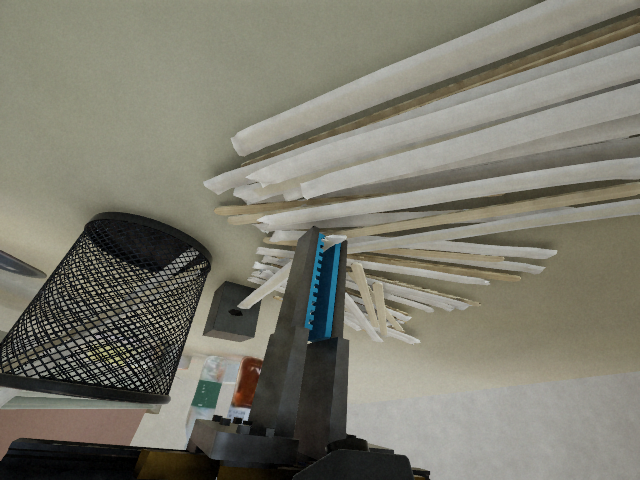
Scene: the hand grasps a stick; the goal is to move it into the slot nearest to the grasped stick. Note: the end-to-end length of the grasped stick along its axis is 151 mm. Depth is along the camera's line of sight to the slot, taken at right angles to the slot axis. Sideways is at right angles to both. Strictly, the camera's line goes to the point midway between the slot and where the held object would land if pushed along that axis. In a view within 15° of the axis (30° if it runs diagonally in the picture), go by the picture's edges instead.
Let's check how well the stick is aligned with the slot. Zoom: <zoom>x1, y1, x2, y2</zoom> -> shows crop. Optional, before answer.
<zoom>200, 250, 300, 350</zoom>
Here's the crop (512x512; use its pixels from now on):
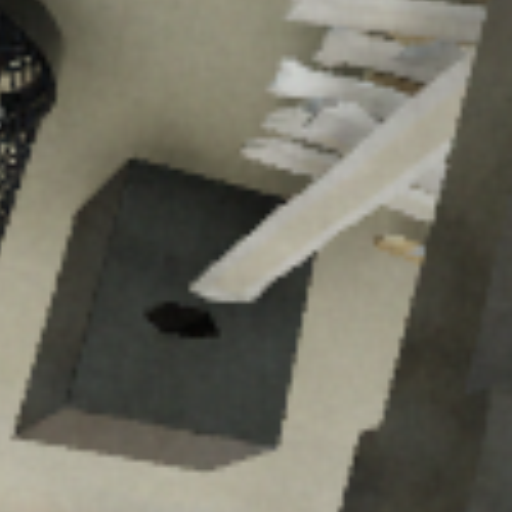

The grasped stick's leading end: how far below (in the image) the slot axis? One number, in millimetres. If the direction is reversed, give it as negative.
-0.9

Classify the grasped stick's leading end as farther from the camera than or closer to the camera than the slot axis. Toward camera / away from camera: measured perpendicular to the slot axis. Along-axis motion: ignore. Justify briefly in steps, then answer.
Leading end at (218, 293), slot at (183, 321)
Gap along the axis ≈ 1.2 mm
Pushed straight in, it lands at (215, 295)
Its miss has a component of 41.5 px farther from the camera
Scale that way ≈ 5.89 px/mm
Offset = 41.5 / 5.89 = 7.0 mm
So: farther
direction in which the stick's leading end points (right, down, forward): [-0.51, 0.41, 0.75]
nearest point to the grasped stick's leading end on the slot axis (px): (185, 320)
